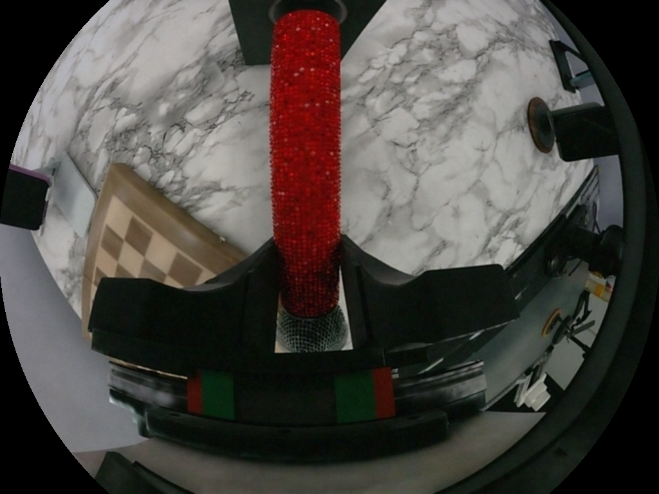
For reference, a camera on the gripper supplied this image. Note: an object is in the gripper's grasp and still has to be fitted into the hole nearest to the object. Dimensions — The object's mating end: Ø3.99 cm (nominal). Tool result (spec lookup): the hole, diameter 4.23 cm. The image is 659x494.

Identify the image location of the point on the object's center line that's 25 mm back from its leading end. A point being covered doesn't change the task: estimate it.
(305, 57)
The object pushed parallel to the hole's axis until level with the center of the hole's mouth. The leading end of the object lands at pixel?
(307, 15)
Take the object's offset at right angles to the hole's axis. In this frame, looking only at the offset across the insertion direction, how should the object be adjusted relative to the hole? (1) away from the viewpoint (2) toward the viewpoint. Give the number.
2
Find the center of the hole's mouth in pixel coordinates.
(307, 14)
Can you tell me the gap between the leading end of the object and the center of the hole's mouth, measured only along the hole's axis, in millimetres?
9.0 mm
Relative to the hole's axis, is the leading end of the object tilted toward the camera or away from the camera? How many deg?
Toward, 0.9°
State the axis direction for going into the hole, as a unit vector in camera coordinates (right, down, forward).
[0.00, -0.94, -0.33]
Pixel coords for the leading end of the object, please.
(306, 25)
